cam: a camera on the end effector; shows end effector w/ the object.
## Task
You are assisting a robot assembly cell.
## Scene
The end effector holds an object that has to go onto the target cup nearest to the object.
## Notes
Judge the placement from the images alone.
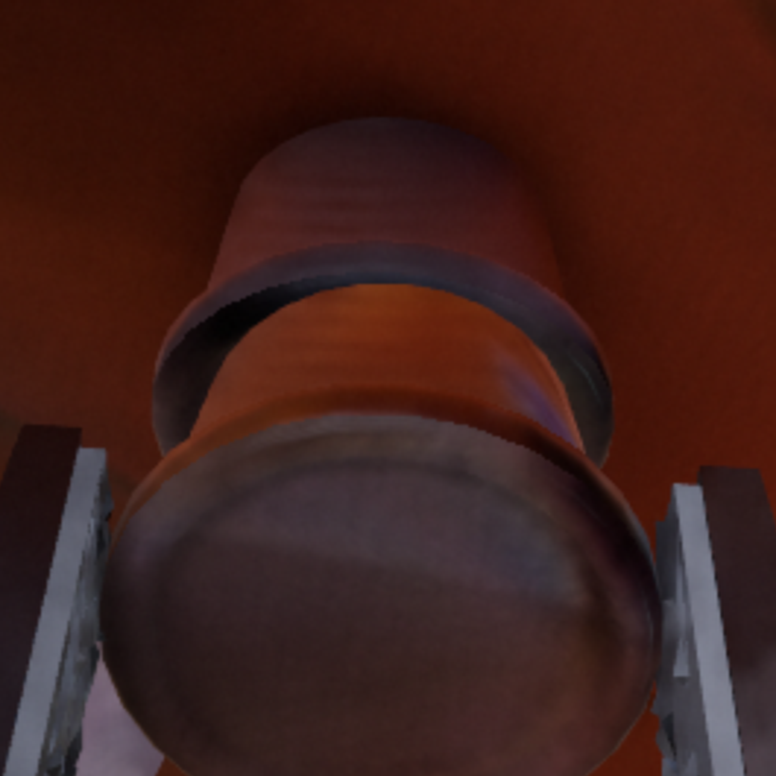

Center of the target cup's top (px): (381,435)
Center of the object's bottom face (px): (388,427)
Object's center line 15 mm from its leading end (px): (382,549)
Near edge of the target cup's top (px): (386,280)
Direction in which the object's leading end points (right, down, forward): [0.05, -0.50, 0.86]
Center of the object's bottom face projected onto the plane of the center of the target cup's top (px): (390,351)

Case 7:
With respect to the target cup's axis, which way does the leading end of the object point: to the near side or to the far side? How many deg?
Far side, 14 degrees

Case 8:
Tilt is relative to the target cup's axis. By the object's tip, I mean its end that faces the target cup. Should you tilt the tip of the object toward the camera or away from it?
toward

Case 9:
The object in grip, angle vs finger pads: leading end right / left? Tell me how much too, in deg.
0 degrees

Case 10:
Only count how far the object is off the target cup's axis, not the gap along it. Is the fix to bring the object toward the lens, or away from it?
Away from the lens, 11.6 mm.
